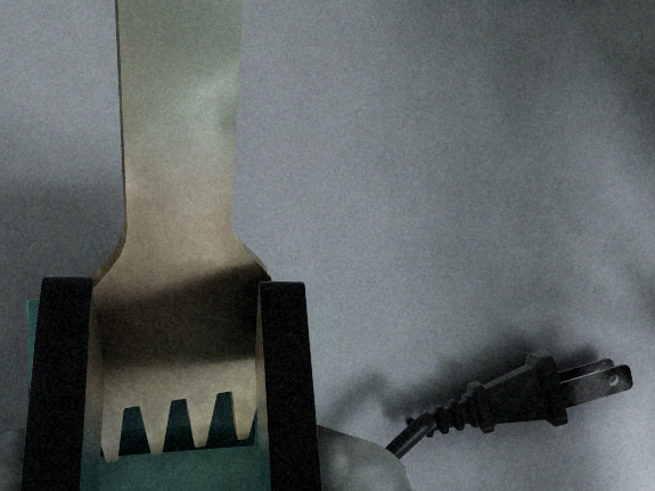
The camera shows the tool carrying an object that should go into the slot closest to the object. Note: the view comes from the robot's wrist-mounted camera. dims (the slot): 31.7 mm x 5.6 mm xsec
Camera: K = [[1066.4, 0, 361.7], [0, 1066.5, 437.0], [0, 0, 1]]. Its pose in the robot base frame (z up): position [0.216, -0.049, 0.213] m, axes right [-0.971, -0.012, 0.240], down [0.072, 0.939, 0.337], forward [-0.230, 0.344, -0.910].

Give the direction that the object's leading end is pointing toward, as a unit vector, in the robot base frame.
[0.00, 0.84, -0.55]
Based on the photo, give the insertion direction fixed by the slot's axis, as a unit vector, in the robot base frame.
[0.00, 0.86, -0.52]
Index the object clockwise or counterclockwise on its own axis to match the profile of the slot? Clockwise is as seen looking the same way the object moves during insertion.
Clockwise
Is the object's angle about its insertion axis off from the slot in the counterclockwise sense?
Yes.
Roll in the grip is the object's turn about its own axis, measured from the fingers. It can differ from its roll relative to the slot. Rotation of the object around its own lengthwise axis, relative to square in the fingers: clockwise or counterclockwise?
Counterclockwise
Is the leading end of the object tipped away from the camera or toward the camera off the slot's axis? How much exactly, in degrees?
Away, 2°
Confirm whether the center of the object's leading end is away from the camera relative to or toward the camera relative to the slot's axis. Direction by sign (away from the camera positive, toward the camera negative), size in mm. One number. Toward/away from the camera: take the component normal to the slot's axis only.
-1.6
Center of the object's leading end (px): (177, 445)
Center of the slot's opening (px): (167, 439)
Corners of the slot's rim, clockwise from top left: (73, 433), (256, 420), (260, 445), (74, 459)
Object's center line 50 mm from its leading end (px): (178, 228)
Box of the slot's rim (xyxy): [73, 420, 260, 459]
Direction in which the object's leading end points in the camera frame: [-0.14, 0.60, 0.79]
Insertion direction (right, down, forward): [-0.14, 0.63, 0.77]
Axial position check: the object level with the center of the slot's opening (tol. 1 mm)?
Yes
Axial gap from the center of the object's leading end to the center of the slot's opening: 0.3 mm
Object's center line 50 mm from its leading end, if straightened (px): (178, 219)
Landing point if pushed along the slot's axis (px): (177, 446)
